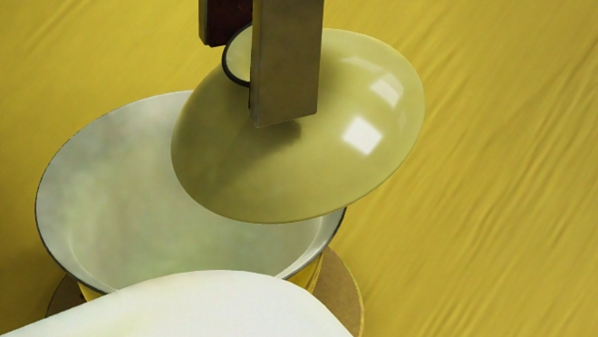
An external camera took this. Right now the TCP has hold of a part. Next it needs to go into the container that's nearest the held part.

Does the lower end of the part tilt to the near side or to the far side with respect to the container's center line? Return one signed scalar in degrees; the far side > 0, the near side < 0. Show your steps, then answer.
If it were straight, the part would be seen about 49° from end-on
It's seen about 46° from end-on
Its tail end leans 49 - 46 = 3° to the near side, so its lower end points to the far side
So: 3
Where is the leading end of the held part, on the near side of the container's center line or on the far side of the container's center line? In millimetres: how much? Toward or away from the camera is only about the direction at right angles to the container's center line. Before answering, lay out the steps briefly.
Lower end at (297, 126), container at (191, 192)
Gap along the axis ≈ 12.8 mm
Pushed straight in, it lands at (300, 159)
Its miss has a component of 21.7 px to the far side
Scale that way ≈ 2.36 px/mm
Offset = 21.7 / 2.36 = 9.2 mm
So: 9.2 mm to the far side
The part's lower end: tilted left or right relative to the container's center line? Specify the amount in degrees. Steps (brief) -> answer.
Lower end at (297, 126)
10 mm back along its center line: (288, 102)
If it were straight, that would be at (295, 99)
The difference has a component of 6.8 px left
At about 3.54 px/mm, that's 6.8 / 3.54 = 1.9 mm
Its tail end leans asin(1.9 / 10) = 11° that way, so its lower end points right
So: 11° right
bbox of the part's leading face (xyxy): [172, 33, 426, 225]
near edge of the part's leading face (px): (311, 221)
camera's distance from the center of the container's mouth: 64.0 cm
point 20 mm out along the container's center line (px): (184, 140)
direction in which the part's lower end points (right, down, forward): [0.28, 0.70, 0.66]
